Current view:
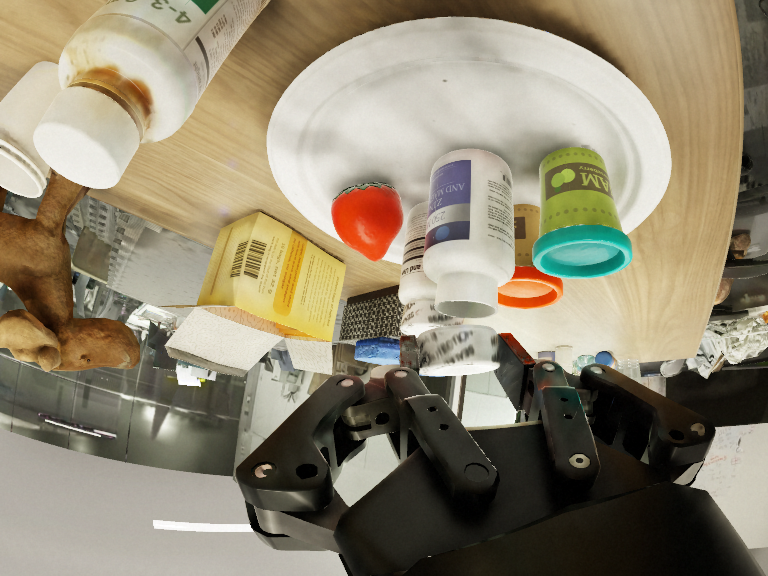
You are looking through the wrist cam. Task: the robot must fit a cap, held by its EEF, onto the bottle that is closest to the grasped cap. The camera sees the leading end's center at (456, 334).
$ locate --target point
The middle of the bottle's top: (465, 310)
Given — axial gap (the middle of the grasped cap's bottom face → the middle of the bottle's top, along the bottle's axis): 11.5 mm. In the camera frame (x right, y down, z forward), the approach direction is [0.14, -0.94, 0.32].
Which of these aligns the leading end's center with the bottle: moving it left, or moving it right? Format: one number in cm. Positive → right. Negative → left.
0.3
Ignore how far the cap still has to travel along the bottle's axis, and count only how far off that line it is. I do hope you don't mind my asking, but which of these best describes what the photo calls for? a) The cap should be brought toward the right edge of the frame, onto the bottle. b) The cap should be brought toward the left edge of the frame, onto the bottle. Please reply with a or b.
a
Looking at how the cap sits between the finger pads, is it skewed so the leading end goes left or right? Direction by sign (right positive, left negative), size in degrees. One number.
0
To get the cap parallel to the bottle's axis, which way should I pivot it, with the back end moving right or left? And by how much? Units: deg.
Left, 9°
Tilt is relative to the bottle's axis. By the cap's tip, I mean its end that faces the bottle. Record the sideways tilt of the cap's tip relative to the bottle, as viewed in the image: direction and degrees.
Left, 9°
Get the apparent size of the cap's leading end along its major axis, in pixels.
79 px
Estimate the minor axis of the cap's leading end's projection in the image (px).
18 px
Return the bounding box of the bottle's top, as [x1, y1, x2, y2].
[434, 300, 497, 318]
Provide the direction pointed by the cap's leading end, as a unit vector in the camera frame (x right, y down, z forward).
[-0.01, -0.93, 0.35]
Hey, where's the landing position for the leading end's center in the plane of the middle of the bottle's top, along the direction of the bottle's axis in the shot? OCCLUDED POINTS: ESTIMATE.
(458, 310)
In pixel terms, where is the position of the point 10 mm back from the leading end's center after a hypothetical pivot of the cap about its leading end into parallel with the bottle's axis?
(454, 354)
